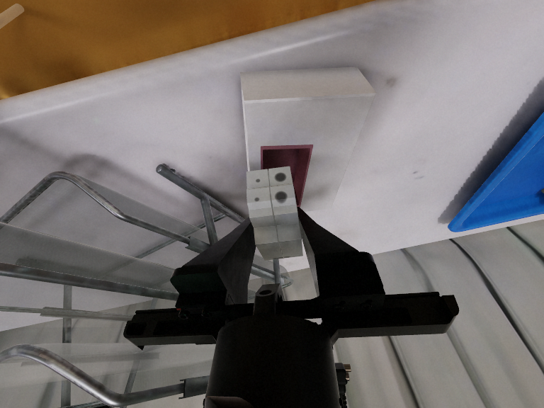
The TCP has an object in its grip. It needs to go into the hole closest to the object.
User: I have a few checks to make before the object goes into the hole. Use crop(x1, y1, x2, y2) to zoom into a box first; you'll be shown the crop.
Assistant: crop(150, 90, 320, 260)
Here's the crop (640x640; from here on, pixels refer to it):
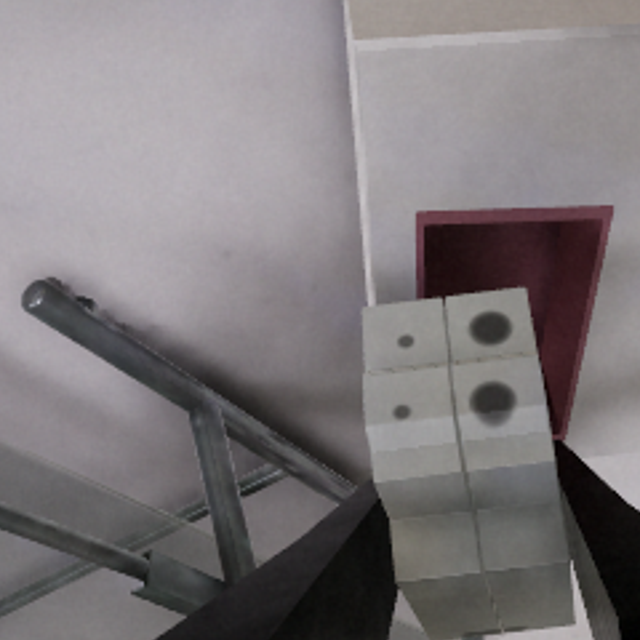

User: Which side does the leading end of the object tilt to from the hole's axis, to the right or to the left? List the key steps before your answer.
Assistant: Leading end at (466,388)
50 mm back along its center line: (491,595)
If it were straight, that would be at (505,586)
The difference has a component of 16.2 px to the left
At about 5.09 px/mm, that's 16.2 / 5.09 = 3.2 mm
Its back end leans asin(3.2 / 50) = 4° that way, so its leading end points to the right
Answer: right

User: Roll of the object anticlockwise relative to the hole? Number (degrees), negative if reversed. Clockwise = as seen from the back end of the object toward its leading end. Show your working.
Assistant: Across its leading end, its midline runs from (396,399) to (536,376)
Matched to the hole, that would run from (394,392) to (536,383)
So it's rolled about 10° anticlockwise
Answer: +10

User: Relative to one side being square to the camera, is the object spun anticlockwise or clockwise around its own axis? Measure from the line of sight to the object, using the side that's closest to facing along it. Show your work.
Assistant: Across its leading end, its midline runs from (396,399) to (536,376)
Square to the camera, that would run from (395,396) to (536,379)
So it's rolled about 4° anticlockwise
Answer: anticlockwise

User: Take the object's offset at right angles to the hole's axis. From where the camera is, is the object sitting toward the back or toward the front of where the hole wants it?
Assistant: front

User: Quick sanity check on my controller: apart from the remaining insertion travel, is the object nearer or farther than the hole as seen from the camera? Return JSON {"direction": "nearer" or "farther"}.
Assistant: {"direction": "nearer"}

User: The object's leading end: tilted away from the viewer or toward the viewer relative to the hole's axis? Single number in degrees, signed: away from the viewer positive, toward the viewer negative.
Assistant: -3

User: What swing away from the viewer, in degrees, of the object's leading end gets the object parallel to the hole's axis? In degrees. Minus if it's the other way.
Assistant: +3

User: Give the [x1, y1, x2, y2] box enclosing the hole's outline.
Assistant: [424, 211, 605, 448]

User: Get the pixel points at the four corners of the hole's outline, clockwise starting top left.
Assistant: (424,225), (605,211), (560,433), (425,448)

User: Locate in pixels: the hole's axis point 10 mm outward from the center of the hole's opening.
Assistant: (510,378)

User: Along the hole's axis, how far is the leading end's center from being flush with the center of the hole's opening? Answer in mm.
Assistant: 12.9 mm

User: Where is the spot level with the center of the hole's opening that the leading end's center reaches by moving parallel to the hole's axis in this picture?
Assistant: (457,345)
